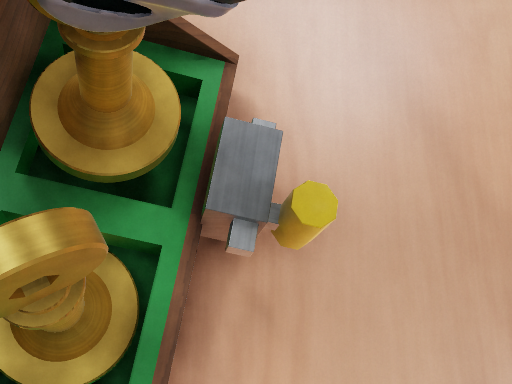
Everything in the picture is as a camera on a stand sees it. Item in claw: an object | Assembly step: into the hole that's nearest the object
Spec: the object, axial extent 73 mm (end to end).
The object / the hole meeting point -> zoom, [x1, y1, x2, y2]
[0, 0, 290, 290]
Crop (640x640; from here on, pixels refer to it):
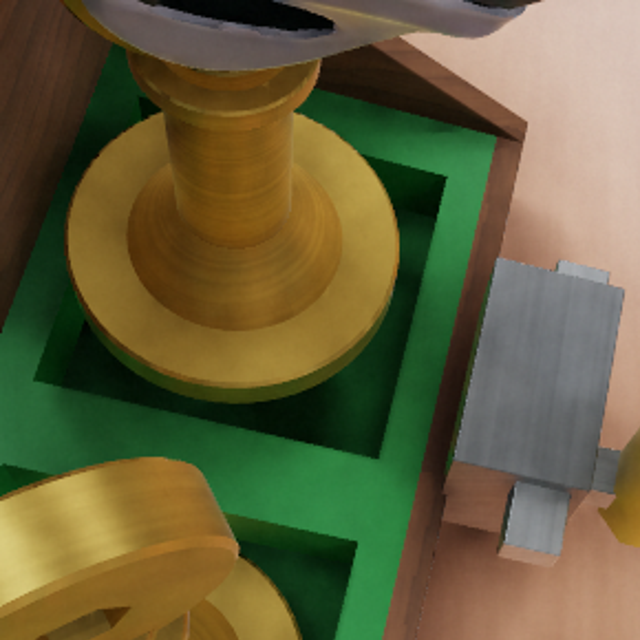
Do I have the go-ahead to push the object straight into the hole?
Not yet. Move the object 1.8 mm right. Then slide it straight in.
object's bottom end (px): [238, 258]
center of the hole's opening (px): [253, 271]
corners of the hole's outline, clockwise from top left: [136, 94], [449, 175], [379, 461], [30, 381]
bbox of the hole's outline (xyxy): [30, 94, 449, 461]
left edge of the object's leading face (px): [71, 264]
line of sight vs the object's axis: 28°
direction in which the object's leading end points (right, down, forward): [-0.22, 0.34, 0.91]
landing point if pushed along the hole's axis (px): [239, 273]
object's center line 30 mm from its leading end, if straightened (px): [225, 125]
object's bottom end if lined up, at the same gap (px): [252, 256]
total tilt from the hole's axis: 1°
